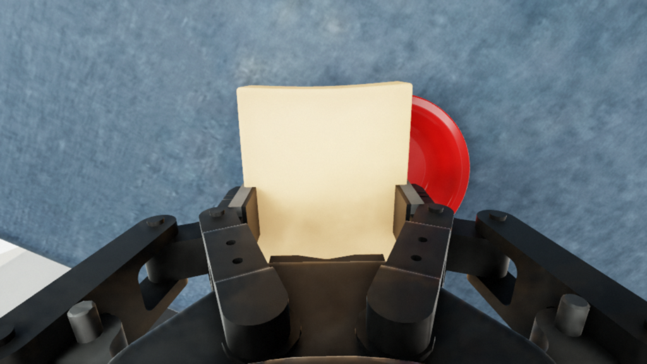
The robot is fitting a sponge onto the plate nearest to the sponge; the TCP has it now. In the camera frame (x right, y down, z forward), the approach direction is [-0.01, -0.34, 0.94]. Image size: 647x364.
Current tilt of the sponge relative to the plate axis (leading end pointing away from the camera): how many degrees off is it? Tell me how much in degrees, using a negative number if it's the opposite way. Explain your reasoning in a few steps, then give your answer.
If it were straight, the sponge would be seen about 21° from end-on
It's seen about 20° from end-on
Its rear end leans 21 - 20 = 1° nearer to the camera, so its leading end points further from the camera
Answer: 1
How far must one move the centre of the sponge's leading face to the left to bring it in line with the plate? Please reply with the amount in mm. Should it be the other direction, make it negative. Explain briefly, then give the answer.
Leading end at (325, 191), plate at (386, 178)
Gap along the axis ≈ 29.0 mm
Pushed straight on, it lands at (324, 172)
Its miss has a component of 57.2 px to the left
Scale that way ≈ 1.73 px/mm
Offset = 57.2 / 1.73 = 33.1 mm
Answer: -33.1
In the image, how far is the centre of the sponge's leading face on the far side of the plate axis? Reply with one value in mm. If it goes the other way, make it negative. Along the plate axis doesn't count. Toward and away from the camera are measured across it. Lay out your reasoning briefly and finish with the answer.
Leading end at (325, 191), plate at (386, 178)
Gap along the axis ≈ 29.0 mm
Pushed straight on, it lands at (324, 172)
Its miss has a component of 24.3 px nearer to the camera
Scale that way ≈ 1.62 px/mm
Offset = 24.3 / 1.62 = 15.0 mm
Answer: -15.0
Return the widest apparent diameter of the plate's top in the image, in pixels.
169 px
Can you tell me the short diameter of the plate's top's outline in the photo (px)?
155 px
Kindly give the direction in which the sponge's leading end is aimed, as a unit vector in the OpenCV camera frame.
[0.00, -0.32, 0.95]
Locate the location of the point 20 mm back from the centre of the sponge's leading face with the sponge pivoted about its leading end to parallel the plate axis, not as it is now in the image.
(326, 207)
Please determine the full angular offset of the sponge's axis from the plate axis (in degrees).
1°
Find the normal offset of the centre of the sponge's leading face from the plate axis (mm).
36.3 mm
